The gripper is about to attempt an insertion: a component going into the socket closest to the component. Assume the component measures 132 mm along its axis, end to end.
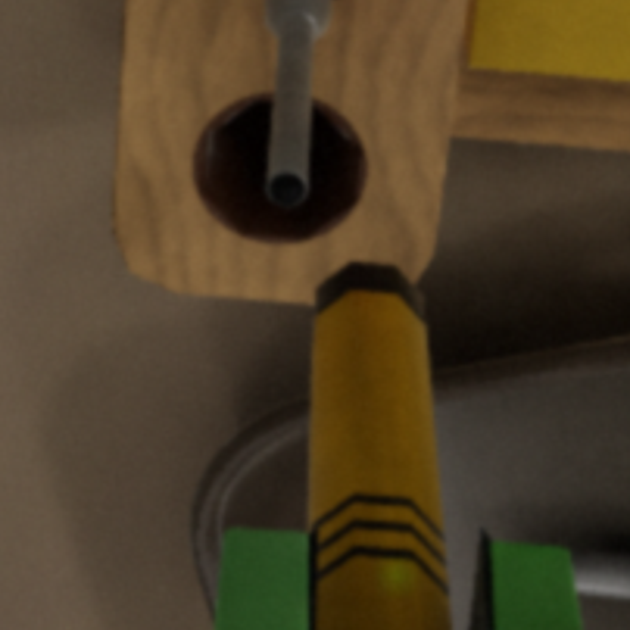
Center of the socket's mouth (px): (279, 169)
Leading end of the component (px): (367, 306)
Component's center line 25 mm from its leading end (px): (371, 422)
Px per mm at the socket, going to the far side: 6.3
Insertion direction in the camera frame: [0.00, -0.37, 0.93]
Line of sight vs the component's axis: 30°
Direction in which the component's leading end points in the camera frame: [-0.01, -0.29, 0.96]
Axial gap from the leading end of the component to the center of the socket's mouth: 33 mm
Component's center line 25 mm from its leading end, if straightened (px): (369, 438)
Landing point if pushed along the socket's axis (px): (365, 167)
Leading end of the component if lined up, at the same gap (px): (270, 308)
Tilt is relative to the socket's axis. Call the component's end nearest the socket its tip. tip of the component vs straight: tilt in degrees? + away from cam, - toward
+5°
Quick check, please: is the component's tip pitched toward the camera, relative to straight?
No
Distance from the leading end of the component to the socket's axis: 12 mm
